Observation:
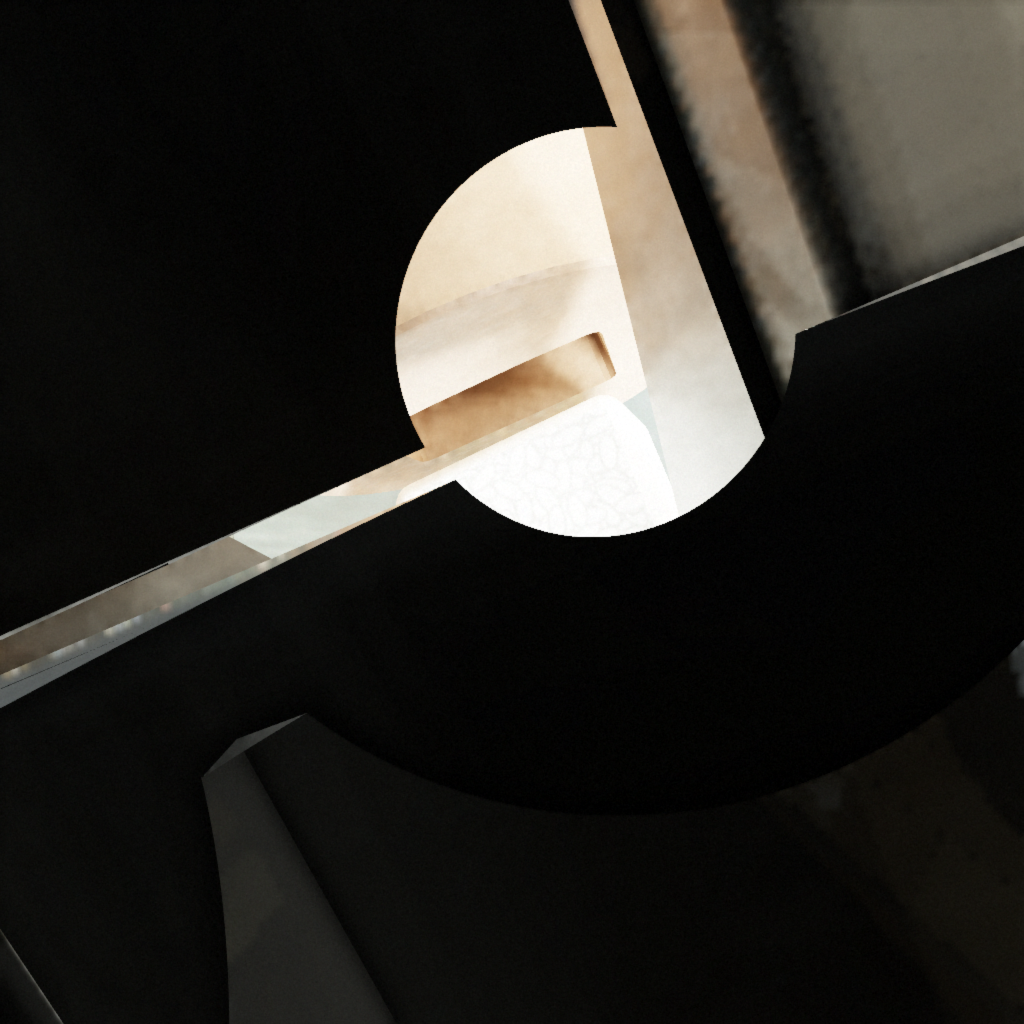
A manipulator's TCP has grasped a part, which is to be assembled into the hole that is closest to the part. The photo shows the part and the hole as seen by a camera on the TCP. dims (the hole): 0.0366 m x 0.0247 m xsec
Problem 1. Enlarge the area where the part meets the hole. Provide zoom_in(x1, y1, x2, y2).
zoom_in(330, 260, 760, 690)
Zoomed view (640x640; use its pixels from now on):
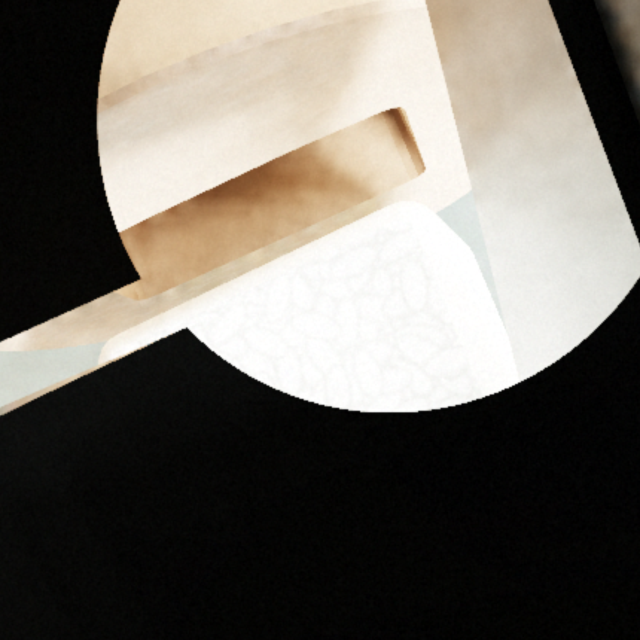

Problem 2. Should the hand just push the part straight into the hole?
Not yet. Twist the part 6° clockwise, as seen from its tail end. Then guide it straight in.

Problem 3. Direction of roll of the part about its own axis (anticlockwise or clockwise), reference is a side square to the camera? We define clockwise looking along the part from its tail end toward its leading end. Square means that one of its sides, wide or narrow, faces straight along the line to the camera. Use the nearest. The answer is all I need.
anticlockwise

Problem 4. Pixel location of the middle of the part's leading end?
[282, 283]

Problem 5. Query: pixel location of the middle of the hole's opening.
[251, 215]

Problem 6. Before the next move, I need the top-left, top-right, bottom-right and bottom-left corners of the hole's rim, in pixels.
[46, 265], [401, 99], [427, 173], [140, 302]

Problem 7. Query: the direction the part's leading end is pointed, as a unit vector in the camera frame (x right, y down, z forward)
[-0.35, -0.92, 0.16]

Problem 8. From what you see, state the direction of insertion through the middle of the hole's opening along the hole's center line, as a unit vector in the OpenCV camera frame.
[-0.35, -0.92, 0.16]

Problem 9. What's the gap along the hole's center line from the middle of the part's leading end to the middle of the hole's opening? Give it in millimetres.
8.0 mm

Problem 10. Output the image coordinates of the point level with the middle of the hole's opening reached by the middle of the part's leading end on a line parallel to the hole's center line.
[254, 213]

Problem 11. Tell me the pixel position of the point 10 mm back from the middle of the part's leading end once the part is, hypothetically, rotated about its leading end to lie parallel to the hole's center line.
[317, 373]
